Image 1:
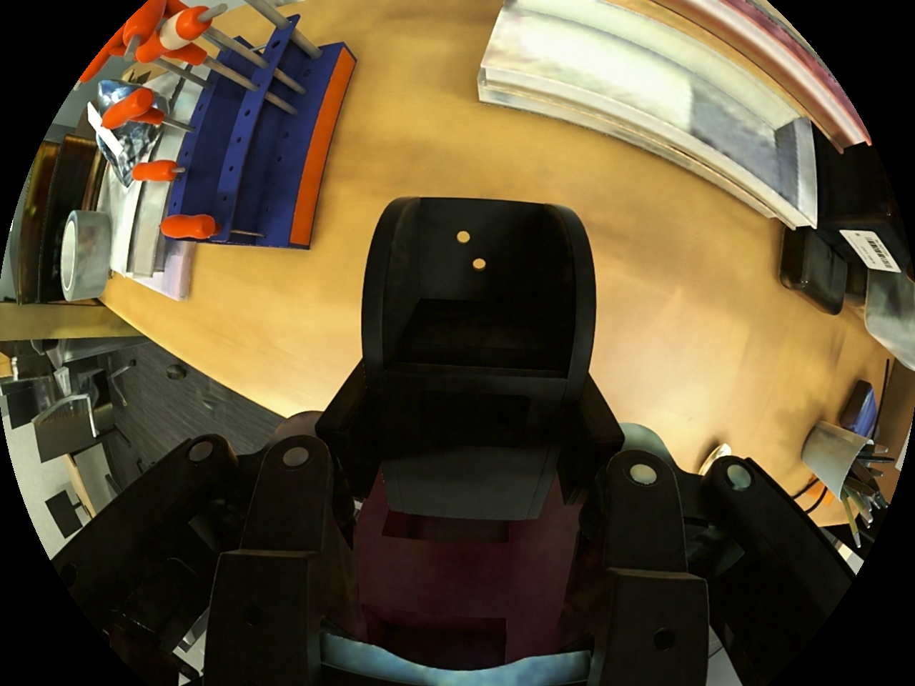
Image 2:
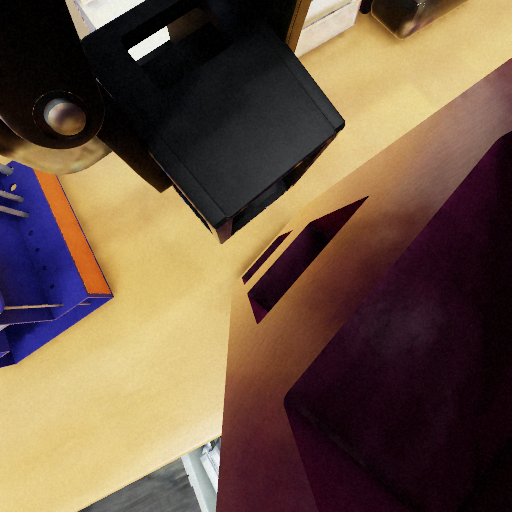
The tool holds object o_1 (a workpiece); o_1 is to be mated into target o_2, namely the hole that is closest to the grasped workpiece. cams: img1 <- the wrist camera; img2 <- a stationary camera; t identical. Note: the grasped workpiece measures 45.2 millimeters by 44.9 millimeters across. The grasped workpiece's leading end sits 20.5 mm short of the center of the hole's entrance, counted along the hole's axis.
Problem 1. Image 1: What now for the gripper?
Tilt the workpiece's tail end 8 degrees to the left, pivoting on its leading end. Roll it 2 degrees clockwise, as seen from its tail end. Shift the workpiece 7.9 mm to the left and 5.1 mm away from the viewer. Then slide it straight in.
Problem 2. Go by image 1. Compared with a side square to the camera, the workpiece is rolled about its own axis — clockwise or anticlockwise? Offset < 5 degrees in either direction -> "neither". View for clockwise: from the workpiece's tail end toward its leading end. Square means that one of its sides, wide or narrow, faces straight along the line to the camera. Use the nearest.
neither
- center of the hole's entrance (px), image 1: (450, 491)
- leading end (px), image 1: (467, 463)
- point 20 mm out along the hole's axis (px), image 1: (443, 458)
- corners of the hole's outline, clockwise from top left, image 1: (407, 449), (508, 449), (509, 542), (380, 535)
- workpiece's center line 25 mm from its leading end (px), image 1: (471, 408)
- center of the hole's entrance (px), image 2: (291, 257)
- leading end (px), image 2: (268, 200)
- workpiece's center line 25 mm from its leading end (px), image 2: (222, 143)
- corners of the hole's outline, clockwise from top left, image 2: (309, 222), (370, 194), (257, 325), (246, 293)
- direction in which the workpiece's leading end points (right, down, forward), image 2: [0.64, 0.77, 0.06]
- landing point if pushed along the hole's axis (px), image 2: (309, 239)
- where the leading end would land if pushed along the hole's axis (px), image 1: (472, 497)
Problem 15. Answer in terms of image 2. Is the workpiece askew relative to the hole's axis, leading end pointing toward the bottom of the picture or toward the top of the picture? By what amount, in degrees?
8 degrees down
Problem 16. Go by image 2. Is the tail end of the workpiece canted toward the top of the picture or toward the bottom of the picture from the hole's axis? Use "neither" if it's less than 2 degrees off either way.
up
